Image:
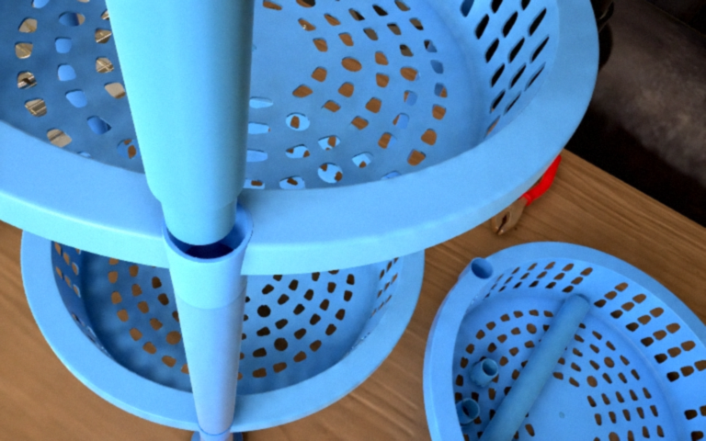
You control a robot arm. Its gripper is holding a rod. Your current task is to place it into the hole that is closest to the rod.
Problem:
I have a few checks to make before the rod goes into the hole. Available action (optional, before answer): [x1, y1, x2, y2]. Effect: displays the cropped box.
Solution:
[80, 60, 360, 340]
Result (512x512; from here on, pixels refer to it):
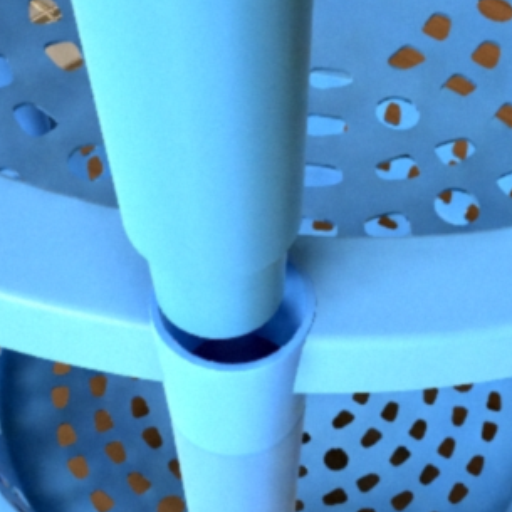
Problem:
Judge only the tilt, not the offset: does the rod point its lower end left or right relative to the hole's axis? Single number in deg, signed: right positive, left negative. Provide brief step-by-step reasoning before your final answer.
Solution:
Lower end at (221, 286)
30 mm back along its center line: (209, 147)
If it were straight, that would be at (212, 144)
The difference has a component of 3.8 px left
At about 9.31 px/mm, that's 3.8 / 9.31 = 0.4 mm
Its upper end leans asin(0.4 / 30) = 1° that way, so its lower end points right
=> 1
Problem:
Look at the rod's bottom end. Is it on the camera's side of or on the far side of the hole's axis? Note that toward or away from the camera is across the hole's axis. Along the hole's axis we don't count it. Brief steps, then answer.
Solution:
Lower end at (221, 286), hole at (234, 300)
Gap along the axis ≈ 1.4 mm
Pushed straight in, it lands at (221, 291)
Its miss has a component of 9.4 px away from the camera
Scale that way ≈ 6.14 px/mm
Offset = 9.4 / 6.14 = 1.5 mm
=> far side
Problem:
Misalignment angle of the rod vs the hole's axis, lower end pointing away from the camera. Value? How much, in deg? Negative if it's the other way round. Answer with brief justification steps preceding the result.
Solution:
If it were straight, the rod would be seen about 32° from end-on
It's seen about 31° from end-on
Its upper end leans 32 - 31 = 1° towards the camera, so its lower end points away from the camera
=> 1
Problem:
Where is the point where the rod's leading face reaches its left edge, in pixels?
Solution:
(155, 289)
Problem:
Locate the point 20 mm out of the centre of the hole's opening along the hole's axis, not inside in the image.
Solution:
(231, 215)
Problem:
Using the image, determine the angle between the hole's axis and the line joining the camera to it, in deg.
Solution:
31
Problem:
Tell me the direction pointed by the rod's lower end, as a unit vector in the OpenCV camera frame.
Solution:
[-0.20, 0.51, 0.84]
